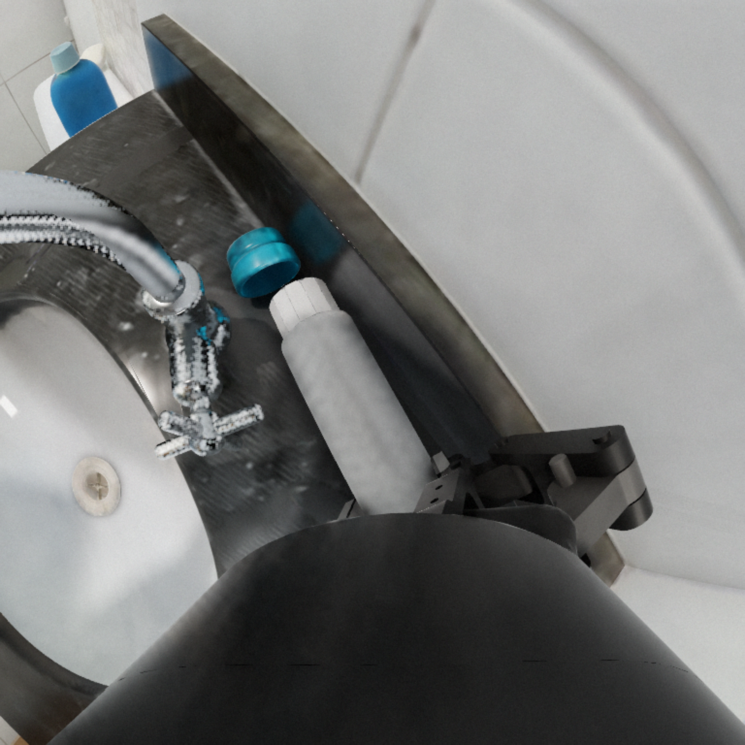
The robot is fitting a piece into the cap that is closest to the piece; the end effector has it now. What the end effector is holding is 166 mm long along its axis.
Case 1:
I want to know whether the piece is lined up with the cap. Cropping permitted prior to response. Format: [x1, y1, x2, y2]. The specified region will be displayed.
[120, 130, 500, 510]
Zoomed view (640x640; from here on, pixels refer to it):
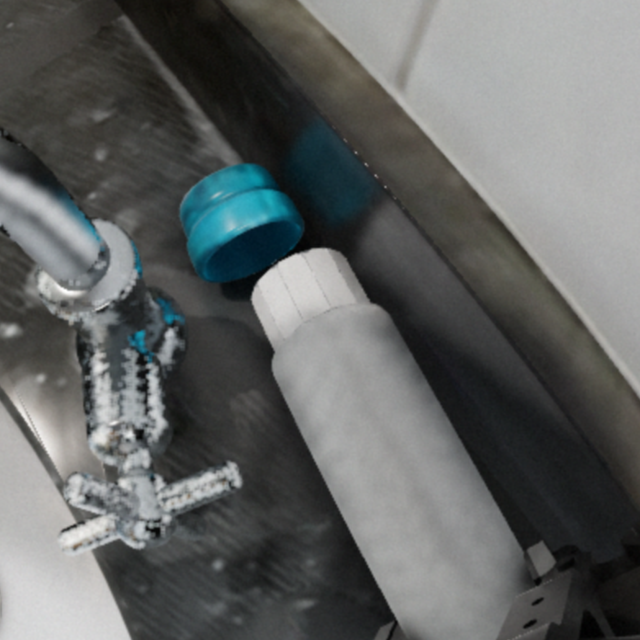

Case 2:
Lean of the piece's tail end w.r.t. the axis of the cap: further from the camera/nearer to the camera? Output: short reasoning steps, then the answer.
If it were straight, the piece would be seen about 71° from end-on
It's seen about 60° from end-on
Its tail end leans 71 - 60 = 11° nearer to the camera, so its leading end points further from the camera
So: nearer

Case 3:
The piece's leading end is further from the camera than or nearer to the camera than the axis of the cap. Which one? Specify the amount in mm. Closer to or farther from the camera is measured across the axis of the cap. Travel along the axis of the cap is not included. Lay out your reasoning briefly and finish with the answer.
Leading end at (299, 281), cap at (252, 252)
Gap along the axis ≈ 17.0 mm
Pushed straight in, it lands at (277, 239)
Its miss has a component of 0.2 px further from the camera
Scale that way ≈ 1.16 px/mm
Offset = 0.2 / 1.16 = 0.2 mm
So: further, 0.2 mm

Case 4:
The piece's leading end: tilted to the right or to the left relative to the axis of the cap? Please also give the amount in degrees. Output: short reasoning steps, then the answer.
Leading end at (299, 281)
50 mm back along its center line: (367, 413)
If it were straight, that would be at (370, 417)
The difference has a component of 1.7 px to the left
At about 3.3 px/mm, that's 1.7 / 3.3 = 0.5 mm
Its tail end leans asin(0.5 / 50) = 1° that way, so its leading end points to the right
So: right, 1 degree
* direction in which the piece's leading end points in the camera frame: [-0.47, -0.85, 0.25]
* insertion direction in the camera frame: [-0.48, -0.88, 0.05]
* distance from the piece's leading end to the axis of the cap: 9.2 mm
